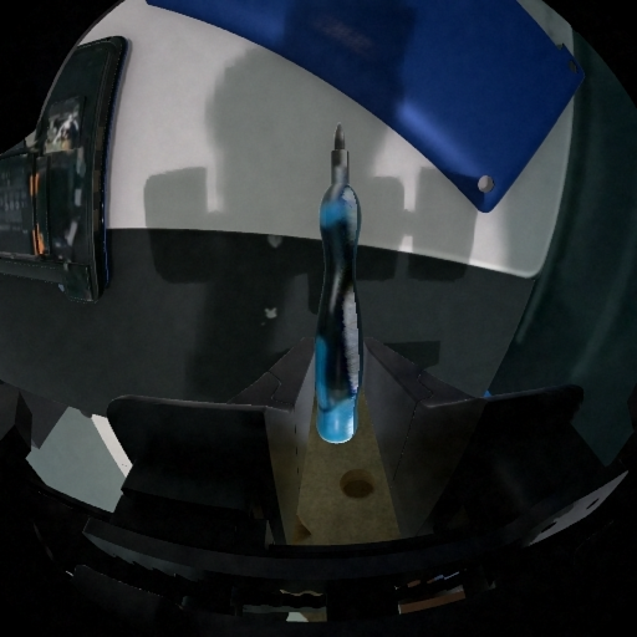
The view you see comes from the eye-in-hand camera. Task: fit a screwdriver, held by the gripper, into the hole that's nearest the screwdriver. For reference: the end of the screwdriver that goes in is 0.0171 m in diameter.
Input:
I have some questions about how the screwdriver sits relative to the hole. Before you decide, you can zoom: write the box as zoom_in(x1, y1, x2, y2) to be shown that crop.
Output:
zoom_in(210, 300, 460, 550)
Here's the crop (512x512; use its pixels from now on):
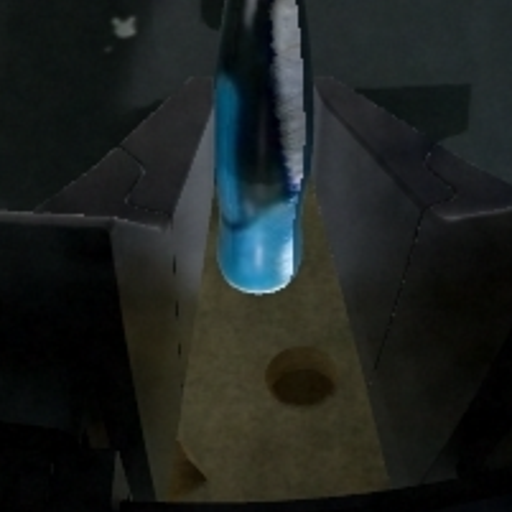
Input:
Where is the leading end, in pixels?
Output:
(258, 276)
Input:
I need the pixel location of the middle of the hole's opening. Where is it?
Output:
(301, 375)
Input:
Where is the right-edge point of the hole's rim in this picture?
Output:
(337, 370)
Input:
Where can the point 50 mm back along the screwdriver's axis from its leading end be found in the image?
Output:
(265, 46)
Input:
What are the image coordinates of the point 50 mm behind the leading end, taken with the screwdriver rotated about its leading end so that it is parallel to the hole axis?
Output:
(229, 76)
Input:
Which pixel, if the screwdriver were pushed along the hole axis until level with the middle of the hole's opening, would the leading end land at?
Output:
(270, 357)
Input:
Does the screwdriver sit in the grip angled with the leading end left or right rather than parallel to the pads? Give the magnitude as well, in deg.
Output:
right, 0.5°
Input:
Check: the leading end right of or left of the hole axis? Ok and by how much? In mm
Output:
left, 7.1 mm
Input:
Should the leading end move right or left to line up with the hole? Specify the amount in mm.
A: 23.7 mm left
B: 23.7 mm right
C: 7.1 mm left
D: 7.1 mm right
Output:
D
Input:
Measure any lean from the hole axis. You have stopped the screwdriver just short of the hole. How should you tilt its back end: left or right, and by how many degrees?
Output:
Left, 7.5°
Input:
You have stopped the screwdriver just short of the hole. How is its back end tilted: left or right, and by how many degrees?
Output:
Right, 7.5°
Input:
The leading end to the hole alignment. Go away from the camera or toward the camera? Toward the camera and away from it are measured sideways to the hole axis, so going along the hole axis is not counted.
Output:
toward
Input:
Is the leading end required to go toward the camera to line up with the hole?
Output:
yes
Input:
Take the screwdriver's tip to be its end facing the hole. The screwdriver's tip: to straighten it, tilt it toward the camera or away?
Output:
Away, by 12.2°.
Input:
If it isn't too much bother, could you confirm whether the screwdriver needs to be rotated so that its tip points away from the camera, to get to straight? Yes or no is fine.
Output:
Yes
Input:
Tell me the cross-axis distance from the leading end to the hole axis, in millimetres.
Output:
9.6 mm
